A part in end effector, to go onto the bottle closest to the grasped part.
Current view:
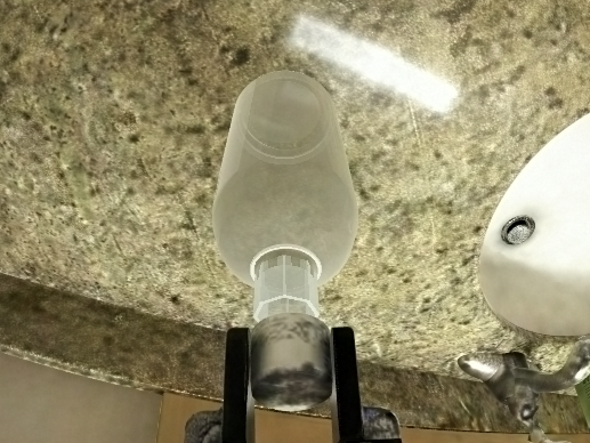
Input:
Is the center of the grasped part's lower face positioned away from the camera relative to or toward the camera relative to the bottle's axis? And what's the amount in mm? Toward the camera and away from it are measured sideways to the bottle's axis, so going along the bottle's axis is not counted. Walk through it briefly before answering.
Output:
Leading end at [290, 339], bottle at [286, 316]
Gap along the axis ≈ 5.7 mm
Pushed straight on, it lands at [290, 326]
Its miss has a component of 9.9 px away from the camera
Scale that way ≈ 1.67 px/mm
Offset = 9.9 / 1.67 = 5.9 mm
=> Away, 5.9 mm
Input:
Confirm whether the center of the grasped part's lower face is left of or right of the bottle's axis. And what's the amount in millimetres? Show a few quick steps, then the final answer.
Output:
Leading end at [290, 339], bottle at [286, 316]
Gap along the axis ≈ 5.7 mm
Pushed straight on, it lands at [290, 326]
Its miss has a component of 4.5 px right
Scale that way ≈ 2.81 px/mm
Offset = 4.5 / 2.81 = 1.6 mm
=> Right, 1.6 mm
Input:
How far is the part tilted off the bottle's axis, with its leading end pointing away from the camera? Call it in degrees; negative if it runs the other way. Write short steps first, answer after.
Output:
If it were straight, the part would be seen about 56° from end-on
It's seen about 52° from end-on
Its rear end leans 56 - 52 = 4° toward the camera, so its leading end points away from the camera
=> 4
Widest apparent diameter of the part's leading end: 80 px
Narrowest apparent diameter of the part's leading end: 50 px
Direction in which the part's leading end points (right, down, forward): [-0.02, -0.70, 0.72]
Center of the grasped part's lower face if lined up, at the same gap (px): [286, 329]
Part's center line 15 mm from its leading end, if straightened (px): [291, 376]
